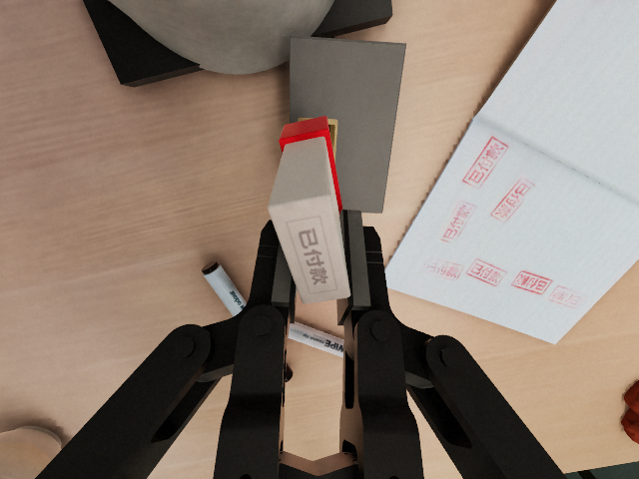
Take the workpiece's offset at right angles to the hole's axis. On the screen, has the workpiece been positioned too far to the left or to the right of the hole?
It has been positioned too far to the left.
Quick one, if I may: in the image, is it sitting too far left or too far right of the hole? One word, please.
left
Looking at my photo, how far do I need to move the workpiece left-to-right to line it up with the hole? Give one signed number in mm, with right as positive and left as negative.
+2 mm
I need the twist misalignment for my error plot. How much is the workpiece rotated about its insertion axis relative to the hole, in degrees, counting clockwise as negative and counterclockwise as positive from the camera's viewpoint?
14.4°
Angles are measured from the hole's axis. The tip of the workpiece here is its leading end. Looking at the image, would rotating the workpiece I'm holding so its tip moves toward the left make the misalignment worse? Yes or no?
No
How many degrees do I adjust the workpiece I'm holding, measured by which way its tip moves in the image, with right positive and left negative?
-1.7°
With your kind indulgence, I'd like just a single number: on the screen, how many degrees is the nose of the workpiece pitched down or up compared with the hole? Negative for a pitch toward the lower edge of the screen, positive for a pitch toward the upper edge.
+13.7°
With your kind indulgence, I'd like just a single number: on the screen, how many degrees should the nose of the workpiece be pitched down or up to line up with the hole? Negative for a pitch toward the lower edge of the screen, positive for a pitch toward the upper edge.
-13.7°
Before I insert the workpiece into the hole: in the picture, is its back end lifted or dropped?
Dropped
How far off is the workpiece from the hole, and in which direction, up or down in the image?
3 mm up
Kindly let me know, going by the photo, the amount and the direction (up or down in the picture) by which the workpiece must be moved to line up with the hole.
Down, 3 mm
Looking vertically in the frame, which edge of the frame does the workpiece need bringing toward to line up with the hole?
The bottom edge
